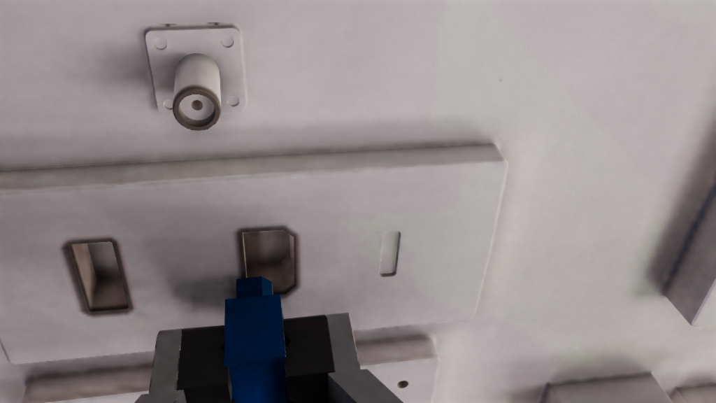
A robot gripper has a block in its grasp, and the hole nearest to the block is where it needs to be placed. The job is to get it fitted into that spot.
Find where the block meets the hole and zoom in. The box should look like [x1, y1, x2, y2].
[90, 113, 380, 403]
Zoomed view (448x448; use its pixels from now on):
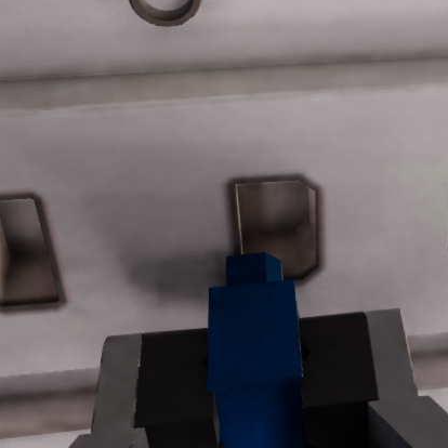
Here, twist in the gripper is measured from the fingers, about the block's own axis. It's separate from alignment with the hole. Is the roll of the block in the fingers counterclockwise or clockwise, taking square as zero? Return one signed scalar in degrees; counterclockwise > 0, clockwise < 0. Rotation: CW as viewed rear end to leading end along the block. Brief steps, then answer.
Across its leading end, its midline runs from (232, 295) to (284, 288)
Square in the fingers, that would run from (232, 294) to (284, 289)
So it's rolled about 2° counterclockwise
=> 2
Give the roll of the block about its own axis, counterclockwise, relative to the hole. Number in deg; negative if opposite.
3
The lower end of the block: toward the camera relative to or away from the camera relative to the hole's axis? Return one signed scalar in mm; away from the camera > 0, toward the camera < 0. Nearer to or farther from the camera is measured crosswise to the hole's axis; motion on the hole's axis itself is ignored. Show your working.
Leading end at (258, 292), hole at (278, 233)
Gap along the axis ≈ 1.5 mm
Pushed straight in, it lands at (258, 285)
Its miss has a component of 49.3 px away from the camera
Scale that way ≈ 4.81 px/mm
Offset = 49.3 / 4.81 = 10.2 mm
=> 10.2
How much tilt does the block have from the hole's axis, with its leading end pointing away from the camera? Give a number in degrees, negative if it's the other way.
0
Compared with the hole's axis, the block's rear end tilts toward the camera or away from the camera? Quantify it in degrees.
0°
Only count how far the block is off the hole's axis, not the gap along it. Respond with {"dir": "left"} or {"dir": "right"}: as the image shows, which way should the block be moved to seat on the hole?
{"dir": "right"}
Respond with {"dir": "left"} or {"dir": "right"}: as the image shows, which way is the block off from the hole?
{"dir": "left"}
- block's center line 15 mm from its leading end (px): (262, 368)
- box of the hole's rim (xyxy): [236, 181, 317, 283]
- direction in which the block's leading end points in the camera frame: [-0.16, -0.59, 0.79]
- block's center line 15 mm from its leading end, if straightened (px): (263, 368)
